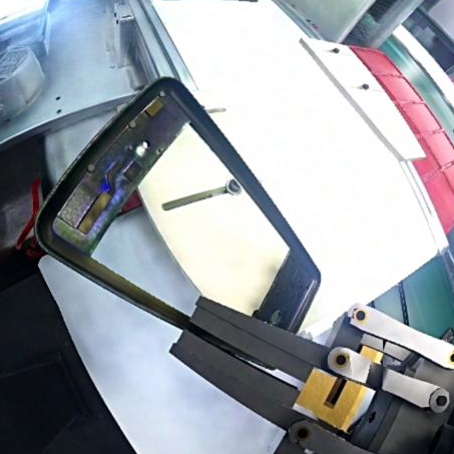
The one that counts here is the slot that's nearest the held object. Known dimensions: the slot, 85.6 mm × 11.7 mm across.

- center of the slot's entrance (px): (346, 369)
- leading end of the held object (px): (298, 322)
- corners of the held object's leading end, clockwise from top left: (314, 280), (321, 282), (280, 367), (273, 363)
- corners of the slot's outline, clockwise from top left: (357, 335), (366, 337), (334, 404), (325, 400)
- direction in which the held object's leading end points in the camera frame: [0.49, 0.46, 0.74]
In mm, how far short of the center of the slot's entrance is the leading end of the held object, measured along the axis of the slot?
Hard to tell from this far: probably 121 to 154 mm. A closer look would help.
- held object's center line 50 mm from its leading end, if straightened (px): (266, 289)
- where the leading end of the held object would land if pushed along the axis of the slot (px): (343, 367)
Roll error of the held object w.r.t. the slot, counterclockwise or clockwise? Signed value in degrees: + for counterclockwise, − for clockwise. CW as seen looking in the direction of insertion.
-1
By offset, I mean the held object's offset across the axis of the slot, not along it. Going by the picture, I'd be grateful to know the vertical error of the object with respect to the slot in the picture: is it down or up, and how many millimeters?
Up, 3 mm
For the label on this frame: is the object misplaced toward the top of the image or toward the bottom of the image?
Top
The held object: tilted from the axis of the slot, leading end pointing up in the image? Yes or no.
yes
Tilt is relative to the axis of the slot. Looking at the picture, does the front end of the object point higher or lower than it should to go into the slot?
higher
